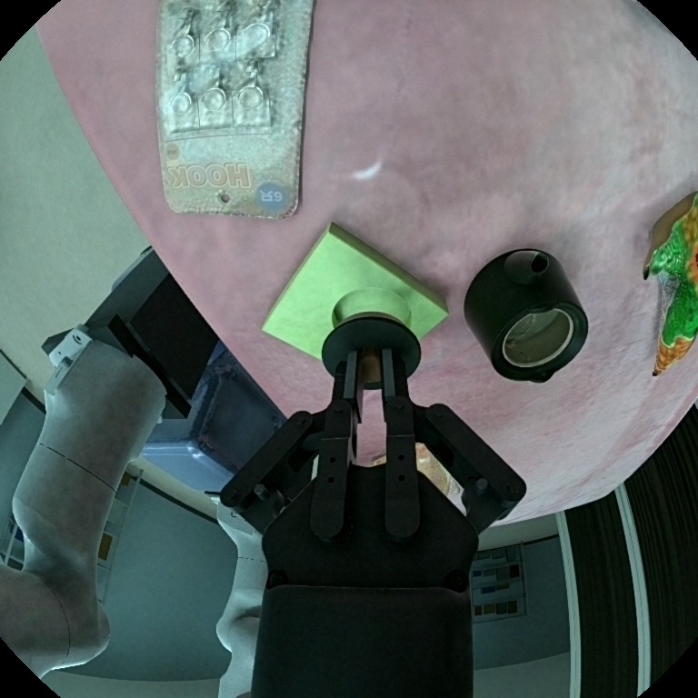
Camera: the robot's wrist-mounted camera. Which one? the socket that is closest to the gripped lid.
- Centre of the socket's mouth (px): (371, 320)
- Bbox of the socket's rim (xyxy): [331, 287, 411, 349]
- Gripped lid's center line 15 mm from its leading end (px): (371, 360)
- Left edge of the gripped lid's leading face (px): (330, 343)
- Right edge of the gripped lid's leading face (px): (411, 343)
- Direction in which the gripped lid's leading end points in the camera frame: [0.04, -0.68, 0.73]
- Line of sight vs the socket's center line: 40°
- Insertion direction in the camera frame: [0.06, -0.71, 0.71]
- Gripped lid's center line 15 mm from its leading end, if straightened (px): (371, 360)
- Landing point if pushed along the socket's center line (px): (371, 303)

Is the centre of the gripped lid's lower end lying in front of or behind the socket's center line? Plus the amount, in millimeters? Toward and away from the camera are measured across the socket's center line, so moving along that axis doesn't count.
16.4 mm in front

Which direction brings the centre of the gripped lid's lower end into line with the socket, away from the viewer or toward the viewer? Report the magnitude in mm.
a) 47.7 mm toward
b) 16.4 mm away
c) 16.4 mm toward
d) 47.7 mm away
b

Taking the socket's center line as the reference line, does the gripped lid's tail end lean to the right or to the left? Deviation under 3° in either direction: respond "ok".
ok

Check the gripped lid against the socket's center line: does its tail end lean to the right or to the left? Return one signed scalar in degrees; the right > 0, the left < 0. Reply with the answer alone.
1
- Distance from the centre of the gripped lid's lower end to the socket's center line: 16.4 mm
